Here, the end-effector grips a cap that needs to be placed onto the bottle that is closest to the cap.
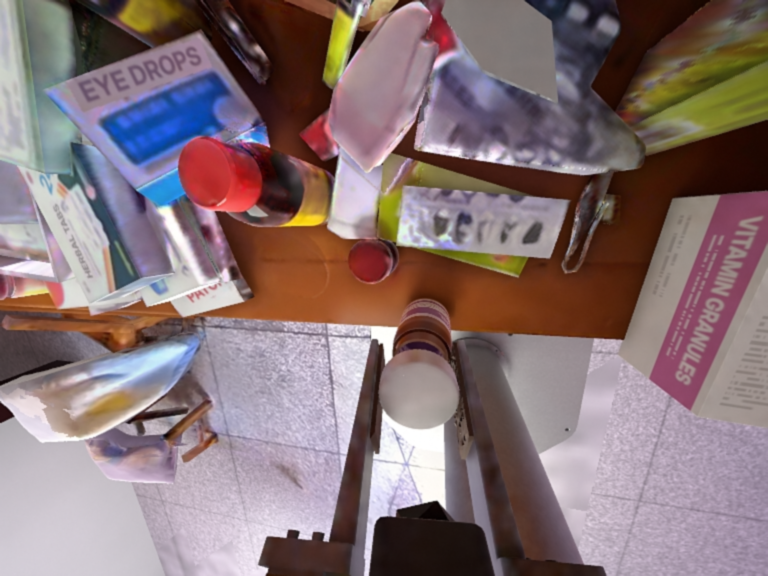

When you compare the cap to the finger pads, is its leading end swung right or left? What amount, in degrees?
0°
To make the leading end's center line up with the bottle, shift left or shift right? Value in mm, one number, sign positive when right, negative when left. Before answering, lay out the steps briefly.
Leading end at (417, 383), bottle at (419, 364)
Gap along the axis ≈ 17.5 mm
Pushed straight on, it lands at (420, 364)
Its miss has a component of 0.4 px right
Scale that way ≈ 1.83 px/mm
Offset = 0.4 / 1.83 = 0.2 mm
Answer: -0.2
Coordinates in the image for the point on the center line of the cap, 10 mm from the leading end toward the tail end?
(418, 396)
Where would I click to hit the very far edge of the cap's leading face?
(414, 414)
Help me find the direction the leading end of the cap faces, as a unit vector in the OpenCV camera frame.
[0.09, -0.25, 0.96]
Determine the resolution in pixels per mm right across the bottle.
1.8
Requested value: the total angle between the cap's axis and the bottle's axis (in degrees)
6°
